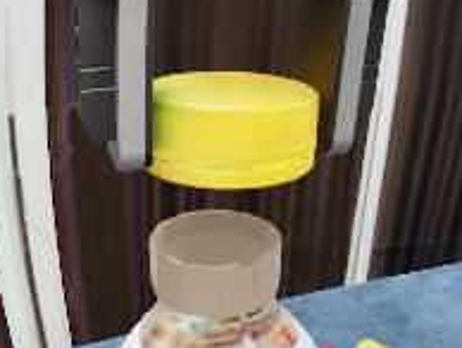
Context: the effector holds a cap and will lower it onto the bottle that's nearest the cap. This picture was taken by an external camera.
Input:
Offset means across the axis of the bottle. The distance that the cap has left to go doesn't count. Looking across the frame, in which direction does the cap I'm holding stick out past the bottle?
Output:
To the right.
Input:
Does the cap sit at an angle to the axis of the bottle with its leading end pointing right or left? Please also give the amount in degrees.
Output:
0.2 deg right
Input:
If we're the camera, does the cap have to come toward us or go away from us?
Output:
away from us
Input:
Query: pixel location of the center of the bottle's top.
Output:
(216, 236)
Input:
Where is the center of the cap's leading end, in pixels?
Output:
(226, 158)
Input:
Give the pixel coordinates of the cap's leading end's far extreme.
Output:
(227, 134)
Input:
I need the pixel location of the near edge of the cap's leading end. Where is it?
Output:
(226, 190)
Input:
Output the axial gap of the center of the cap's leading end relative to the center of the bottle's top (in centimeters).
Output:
2.27
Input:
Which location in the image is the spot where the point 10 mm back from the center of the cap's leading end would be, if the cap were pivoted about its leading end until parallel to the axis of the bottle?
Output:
(228, 115)
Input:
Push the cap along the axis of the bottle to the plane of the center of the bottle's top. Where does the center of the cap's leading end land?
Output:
(224, 247)
